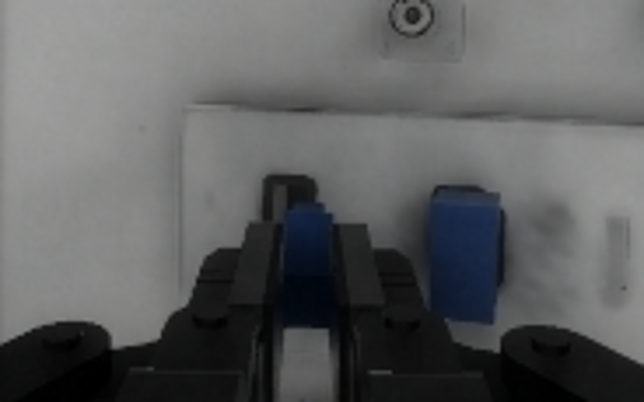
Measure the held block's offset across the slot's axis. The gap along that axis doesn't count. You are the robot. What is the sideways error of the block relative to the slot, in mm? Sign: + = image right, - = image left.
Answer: +4.8 mm
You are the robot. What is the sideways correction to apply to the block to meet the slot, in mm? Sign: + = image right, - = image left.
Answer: -4.8 mm
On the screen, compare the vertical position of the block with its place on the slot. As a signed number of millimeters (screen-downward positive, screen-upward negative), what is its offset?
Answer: +1.8 mm
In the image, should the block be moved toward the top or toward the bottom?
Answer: Top
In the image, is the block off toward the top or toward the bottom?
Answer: Bottom
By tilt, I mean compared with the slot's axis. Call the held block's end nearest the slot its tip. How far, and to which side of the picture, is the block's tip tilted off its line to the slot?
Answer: 14° to the left
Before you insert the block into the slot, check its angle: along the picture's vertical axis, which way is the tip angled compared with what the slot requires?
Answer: Up
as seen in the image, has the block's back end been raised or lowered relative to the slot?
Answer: it's been lowered.
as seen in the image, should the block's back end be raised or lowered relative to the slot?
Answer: it should be raised.
